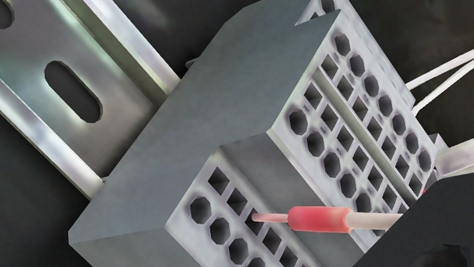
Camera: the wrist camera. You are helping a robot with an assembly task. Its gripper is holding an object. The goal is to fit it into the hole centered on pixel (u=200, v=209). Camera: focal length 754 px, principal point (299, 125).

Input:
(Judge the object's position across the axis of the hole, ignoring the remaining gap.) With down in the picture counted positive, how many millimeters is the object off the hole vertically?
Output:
3.0 mm

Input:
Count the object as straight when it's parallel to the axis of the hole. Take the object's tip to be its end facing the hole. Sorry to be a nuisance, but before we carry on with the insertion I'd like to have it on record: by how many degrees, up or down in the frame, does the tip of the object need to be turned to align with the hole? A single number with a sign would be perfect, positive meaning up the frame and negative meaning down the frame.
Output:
-3.0°

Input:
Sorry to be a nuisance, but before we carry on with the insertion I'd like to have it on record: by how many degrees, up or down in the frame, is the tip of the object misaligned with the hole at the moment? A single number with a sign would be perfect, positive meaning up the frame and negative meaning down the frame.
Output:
+3.0°

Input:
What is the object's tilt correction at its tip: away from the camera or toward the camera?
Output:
The tip needs 2.8° toward the camera.

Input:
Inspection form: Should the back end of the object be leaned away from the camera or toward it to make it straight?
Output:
The back end should be leaned 2.8° away from the camera.

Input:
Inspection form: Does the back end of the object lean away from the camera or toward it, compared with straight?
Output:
The back end leans 2.8° toward the camera.

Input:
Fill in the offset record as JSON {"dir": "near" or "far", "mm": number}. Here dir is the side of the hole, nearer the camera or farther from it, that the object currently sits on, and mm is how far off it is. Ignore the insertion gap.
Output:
{"dir": "far", "mm": 9.9}

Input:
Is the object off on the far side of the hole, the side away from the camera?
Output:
Yes

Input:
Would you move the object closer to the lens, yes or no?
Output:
Yes
